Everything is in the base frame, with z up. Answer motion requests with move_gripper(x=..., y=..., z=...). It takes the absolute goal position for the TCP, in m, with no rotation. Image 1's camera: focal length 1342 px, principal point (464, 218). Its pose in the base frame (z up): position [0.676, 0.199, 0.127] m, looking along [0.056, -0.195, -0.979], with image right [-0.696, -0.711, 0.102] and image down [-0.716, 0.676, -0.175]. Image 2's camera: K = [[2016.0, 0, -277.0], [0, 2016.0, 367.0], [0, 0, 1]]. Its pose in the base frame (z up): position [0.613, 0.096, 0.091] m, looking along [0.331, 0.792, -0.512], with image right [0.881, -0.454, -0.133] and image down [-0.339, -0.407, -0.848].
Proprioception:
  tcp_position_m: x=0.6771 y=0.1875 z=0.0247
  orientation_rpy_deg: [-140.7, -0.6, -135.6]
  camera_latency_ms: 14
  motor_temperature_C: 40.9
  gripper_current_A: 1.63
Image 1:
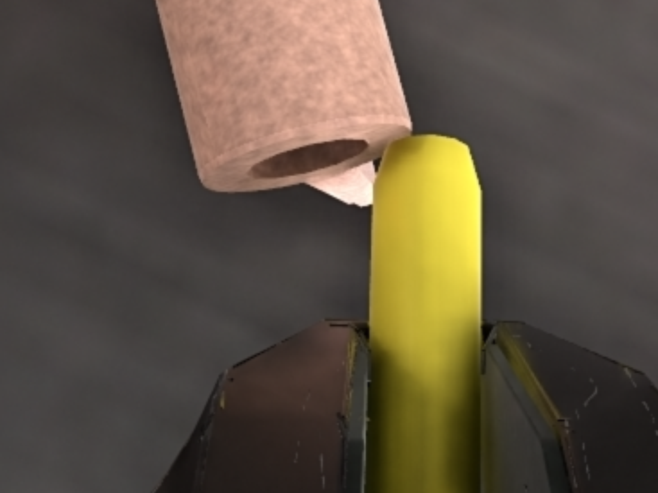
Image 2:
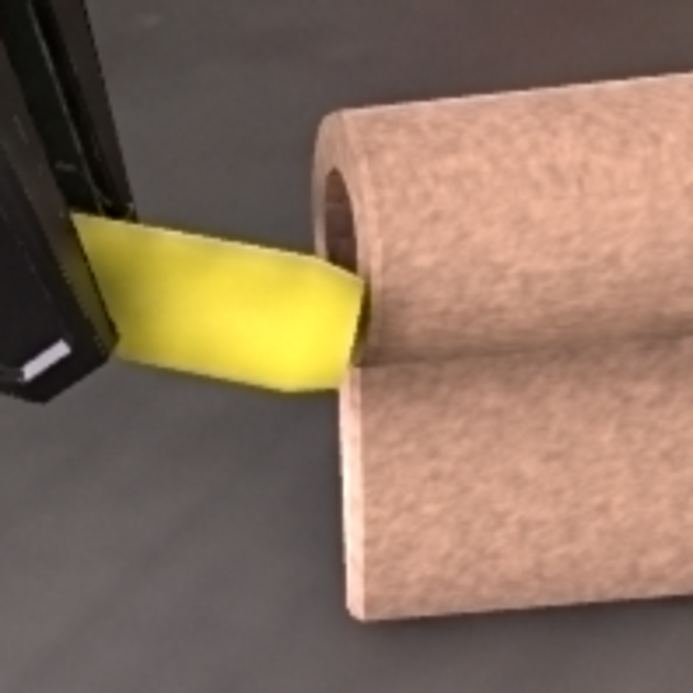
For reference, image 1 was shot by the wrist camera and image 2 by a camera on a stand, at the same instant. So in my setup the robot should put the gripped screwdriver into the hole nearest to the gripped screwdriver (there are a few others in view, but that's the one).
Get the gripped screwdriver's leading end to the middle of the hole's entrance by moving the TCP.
move_gripper(x=0.6828, y=0.1949, z=0.0261)
